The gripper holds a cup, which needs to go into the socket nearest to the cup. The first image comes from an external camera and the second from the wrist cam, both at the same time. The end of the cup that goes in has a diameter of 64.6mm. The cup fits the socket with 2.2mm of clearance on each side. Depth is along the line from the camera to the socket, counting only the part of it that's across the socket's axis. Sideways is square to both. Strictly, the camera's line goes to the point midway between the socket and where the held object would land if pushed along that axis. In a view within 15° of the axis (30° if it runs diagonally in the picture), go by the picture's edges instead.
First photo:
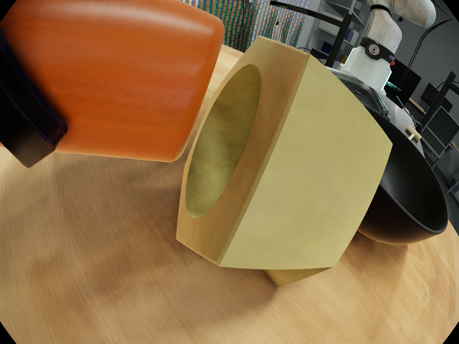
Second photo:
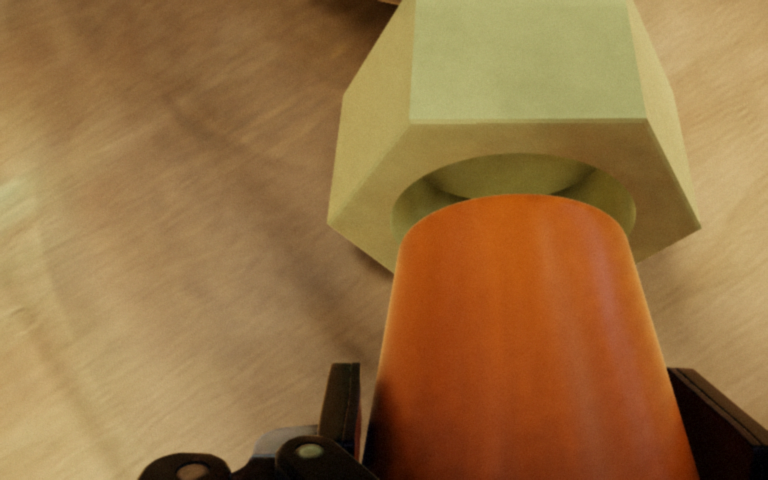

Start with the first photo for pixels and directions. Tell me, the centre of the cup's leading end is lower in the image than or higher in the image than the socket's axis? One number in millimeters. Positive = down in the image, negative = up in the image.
-14.8
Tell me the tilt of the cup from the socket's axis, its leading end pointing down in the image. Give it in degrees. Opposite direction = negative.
-5.5
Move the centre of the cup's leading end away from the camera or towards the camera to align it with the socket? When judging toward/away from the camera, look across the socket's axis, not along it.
away
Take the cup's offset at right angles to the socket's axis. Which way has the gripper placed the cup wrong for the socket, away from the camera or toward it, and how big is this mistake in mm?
Toward the camera, 5.3 mm.
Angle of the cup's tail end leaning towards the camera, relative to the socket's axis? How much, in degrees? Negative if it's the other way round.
-1.1
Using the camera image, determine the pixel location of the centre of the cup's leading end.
(199, 91)
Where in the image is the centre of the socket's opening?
(213, 137)
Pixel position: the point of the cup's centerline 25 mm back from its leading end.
(136, 75)
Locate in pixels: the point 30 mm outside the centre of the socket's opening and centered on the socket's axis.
(146, 112)
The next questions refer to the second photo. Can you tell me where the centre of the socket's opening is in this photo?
(508, 227)
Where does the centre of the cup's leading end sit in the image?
(509, 240)
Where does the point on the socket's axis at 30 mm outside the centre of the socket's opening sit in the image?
(512, 323)
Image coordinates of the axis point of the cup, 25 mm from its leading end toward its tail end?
(514, 334)
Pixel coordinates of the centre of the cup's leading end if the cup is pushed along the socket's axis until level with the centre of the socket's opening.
(507, 196)
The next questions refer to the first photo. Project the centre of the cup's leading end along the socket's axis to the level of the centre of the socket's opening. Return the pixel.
(230, 105)
